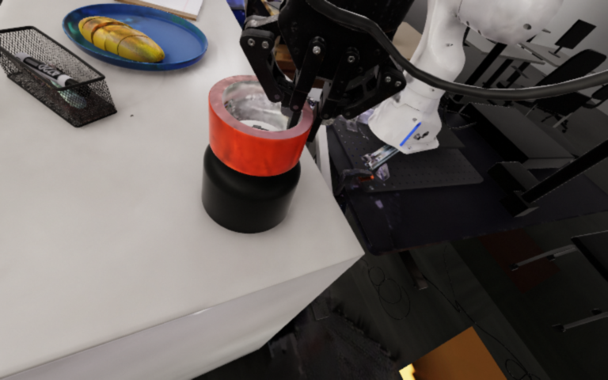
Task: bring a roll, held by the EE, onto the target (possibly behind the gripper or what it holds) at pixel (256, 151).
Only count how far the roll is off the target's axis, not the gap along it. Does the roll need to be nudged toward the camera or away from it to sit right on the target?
Away from it

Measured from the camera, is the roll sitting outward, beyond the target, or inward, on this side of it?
Inward
